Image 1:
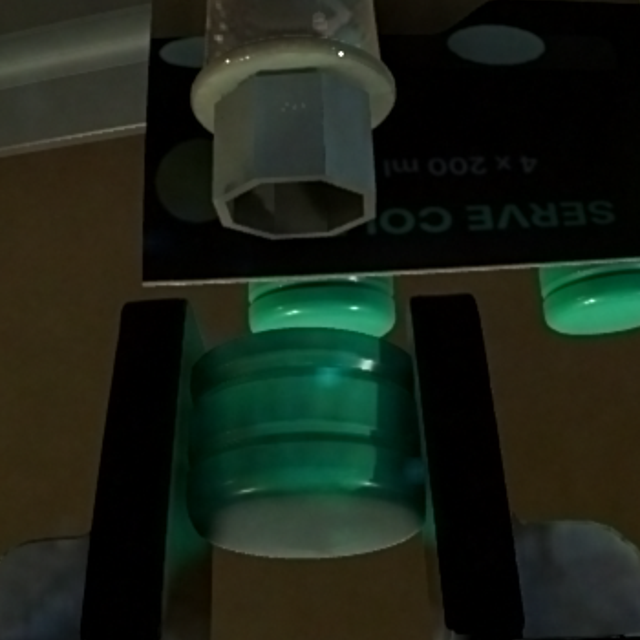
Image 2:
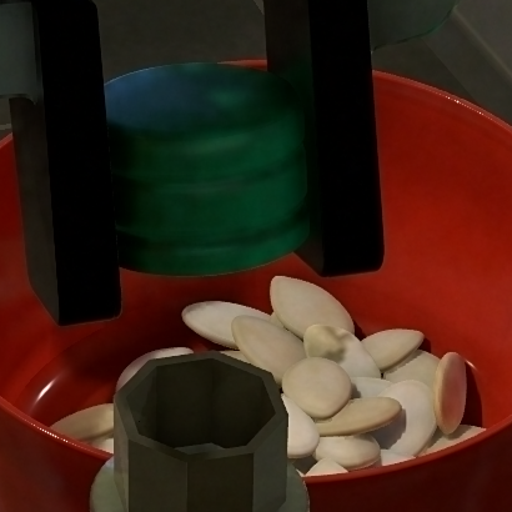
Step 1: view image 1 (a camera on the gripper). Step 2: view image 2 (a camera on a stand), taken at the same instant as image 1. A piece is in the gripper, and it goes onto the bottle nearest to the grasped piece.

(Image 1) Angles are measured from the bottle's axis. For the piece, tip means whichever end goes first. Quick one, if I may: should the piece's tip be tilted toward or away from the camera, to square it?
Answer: Toward
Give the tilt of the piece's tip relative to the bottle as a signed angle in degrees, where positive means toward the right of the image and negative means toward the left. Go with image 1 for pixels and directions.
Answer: +2°
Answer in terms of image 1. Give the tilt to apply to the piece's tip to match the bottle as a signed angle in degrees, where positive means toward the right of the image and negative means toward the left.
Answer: -2°
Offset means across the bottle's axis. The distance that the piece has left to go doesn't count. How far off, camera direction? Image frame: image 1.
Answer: 3.8 mm too close to the camera.
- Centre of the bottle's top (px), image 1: (296, 209)
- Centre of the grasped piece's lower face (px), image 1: (305, 382)
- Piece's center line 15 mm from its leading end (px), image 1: (306, 511)
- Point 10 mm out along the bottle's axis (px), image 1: (299, 287)
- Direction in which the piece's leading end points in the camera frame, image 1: [-0.04, -0.79, 0.62]
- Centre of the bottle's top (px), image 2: (200, 404)
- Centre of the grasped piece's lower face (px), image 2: (199, 235)
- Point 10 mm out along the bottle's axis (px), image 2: (201, 338)
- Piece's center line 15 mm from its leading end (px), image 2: (190, 113)
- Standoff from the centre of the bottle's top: 2.22 cm
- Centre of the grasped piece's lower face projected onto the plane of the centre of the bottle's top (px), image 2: (197, 384)
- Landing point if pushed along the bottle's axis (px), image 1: (298, 197)
